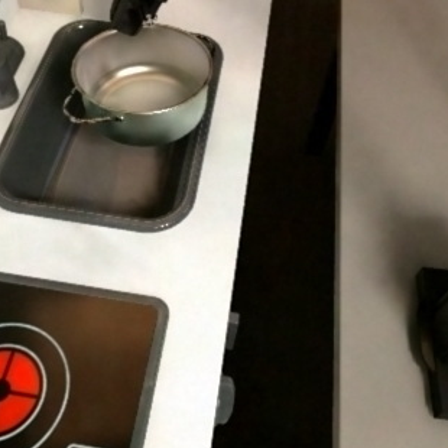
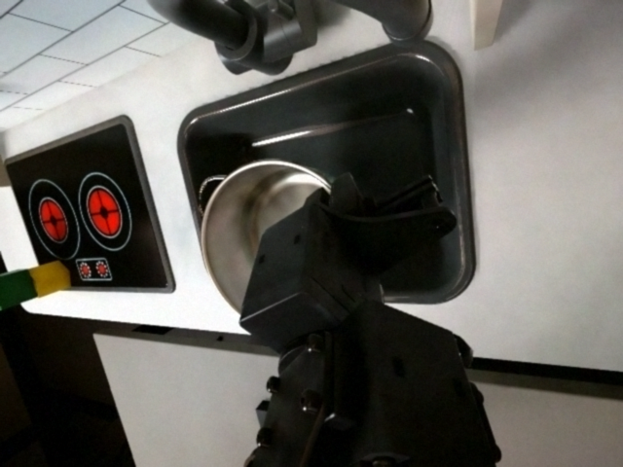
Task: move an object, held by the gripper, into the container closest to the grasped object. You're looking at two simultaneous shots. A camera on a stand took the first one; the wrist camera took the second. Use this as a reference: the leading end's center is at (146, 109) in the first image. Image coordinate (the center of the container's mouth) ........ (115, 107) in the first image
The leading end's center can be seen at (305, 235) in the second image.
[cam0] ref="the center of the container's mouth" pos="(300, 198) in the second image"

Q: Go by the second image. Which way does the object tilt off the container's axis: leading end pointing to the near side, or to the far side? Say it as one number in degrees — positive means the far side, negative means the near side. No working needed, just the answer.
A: +4.3
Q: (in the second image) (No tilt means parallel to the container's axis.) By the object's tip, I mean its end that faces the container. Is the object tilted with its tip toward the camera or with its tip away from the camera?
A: It's tilted 4.3° with its tip away from the camera.
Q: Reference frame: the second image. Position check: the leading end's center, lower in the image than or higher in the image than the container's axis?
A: Lower
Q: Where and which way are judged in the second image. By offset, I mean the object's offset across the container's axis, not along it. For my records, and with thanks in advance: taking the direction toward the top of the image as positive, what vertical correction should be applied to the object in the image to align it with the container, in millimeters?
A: +28.7 mm
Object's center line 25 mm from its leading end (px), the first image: (145, 88)
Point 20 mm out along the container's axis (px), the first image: (113, 92)
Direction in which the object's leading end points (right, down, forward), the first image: [-0.02, 0.64, 0.77]
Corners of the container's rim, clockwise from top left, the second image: (175, 124), (444, 40), (465, 296), (215, 290)
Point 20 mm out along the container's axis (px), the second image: (287, 202)
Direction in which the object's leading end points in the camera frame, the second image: [0.37, -0.21, 0.90]
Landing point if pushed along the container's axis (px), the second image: (307, 234)
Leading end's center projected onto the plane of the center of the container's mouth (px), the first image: (147, 111)
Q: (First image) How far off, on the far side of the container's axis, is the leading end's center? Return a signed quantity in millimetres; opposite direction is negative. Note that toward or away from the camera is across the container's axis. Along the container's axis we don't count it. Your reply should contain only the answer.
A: -8.4
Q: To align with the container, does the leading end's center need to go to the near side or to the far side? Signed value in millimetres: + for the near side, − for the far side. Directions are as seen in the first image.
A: -8.4
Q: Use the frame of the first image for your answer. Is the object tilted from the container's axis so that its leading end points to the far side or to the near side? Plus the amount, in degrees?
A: 4.3° to the near side
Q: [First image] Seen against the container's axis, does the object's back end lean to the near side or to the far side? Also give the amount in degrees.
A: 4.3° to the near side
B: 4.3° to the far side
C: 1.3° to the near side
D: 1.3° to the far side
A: B
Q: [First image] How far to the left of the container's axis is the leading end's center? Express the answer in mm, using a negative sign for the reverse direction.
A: -28.5
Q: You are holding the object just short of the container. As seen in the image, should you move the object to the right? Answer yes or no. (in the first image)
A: No
